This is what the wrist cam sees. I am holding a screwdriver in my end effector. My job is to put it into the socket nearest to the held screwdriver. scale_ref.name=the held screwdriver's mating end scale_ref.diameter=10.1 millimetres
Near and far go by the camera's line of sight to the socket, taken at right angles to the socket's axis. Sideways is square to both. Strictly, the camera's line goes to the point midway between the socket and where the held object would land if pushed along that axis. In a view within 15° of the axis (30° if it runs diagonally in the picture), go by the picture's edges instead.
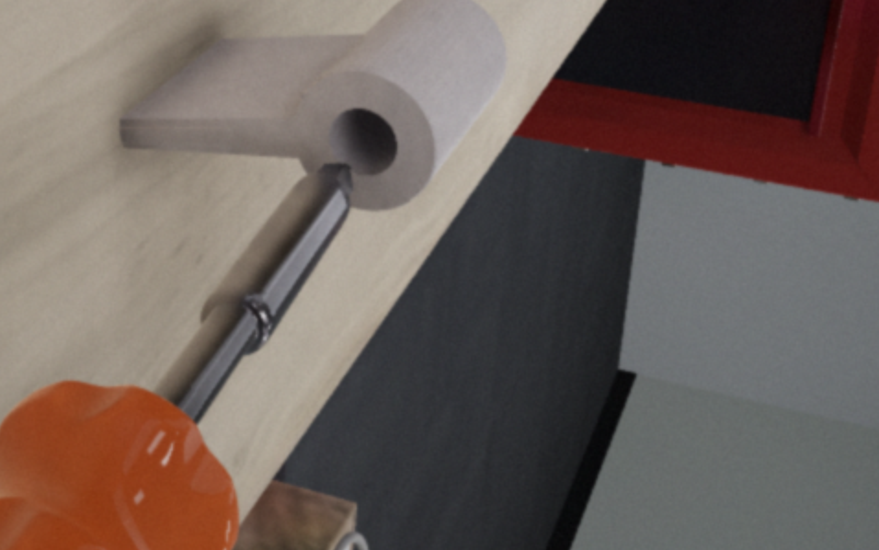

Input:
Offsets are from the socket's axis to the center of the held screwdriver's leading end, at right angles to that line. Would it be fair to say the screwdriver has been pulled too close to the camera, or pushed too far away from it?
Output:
pushed

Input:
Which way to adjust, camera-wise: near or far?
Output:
Near.

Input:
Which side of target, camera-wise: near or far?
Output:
Far.

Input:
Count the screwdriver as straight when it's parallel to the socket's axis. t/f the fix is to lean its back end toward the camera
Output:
false

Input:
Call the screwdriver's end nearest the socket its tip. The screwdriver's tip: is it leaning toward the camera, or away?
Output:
away

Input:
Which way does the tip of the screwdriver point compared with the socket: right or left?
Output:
Left

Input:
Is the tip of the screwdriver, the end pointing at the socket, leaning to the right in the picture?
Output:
No
